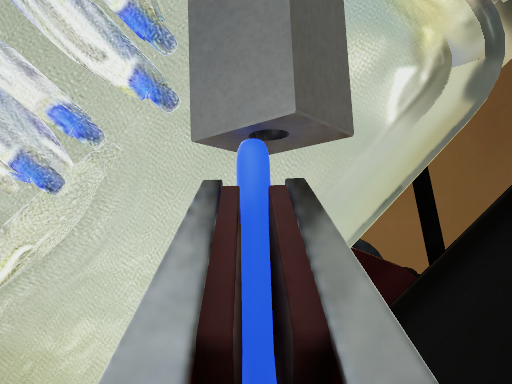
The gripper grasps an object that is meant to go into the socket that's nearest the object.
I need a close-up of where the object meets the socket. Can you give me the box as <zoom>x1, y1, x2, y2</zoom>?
<zoom>140, 90, 340, 290</zoom>
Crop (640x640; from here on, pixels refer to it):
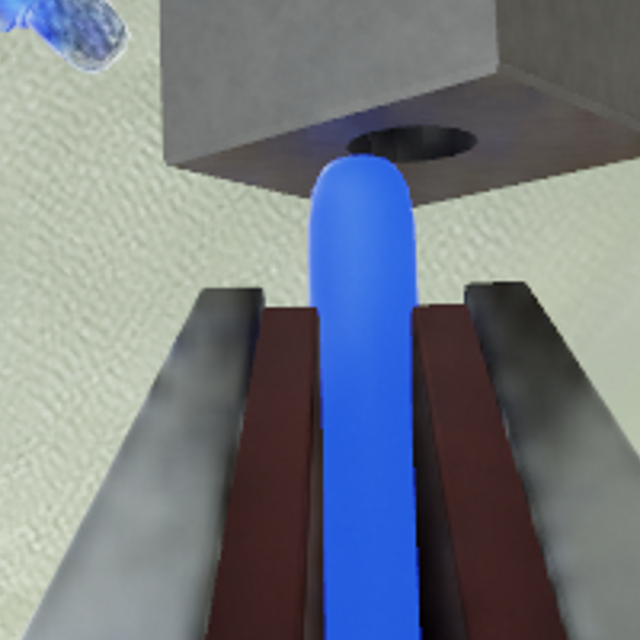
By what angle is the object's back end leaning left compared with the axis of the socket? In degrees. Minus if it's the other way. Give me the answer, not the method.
1
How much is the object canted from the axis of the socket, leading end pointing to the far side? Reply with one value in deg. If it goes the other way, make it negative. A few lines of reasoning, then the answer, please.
If it were straight, the object would be seen about 75° from end-on
It's seen about 60° from end-on
Its back end leans 75 - 60 = 15° to the near side, so its leading end points to the far side
Answer: 15
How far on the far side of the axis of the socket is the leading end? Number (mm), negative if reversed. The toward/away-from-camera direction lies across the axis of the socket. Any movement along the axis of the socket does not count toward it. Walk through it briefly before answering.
Leading end at (359, 167), socket at (412, 144)
Gap along the axis ≈ 2.3 mm
Pushed straight in, it lands at (358, 131)
Its miss has a component of 15.6 px to the near side
Scale that way ≈ 4.4 px/mm
Offset = 15.6 / 4.4 = 3.5 mm
Answer: -3.5
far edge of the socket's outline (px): (411, 162)
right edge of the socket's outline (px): (478, 141)
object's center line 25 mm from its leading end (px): (370, 566)
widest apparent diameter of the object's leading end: 93 px
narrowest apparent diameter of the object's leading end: 46 px
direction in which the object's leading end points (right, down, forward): [-0.03, -0.92, 0.40]
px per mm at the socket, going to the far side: 4.2
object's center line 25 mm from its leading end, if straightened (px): (377, 577)
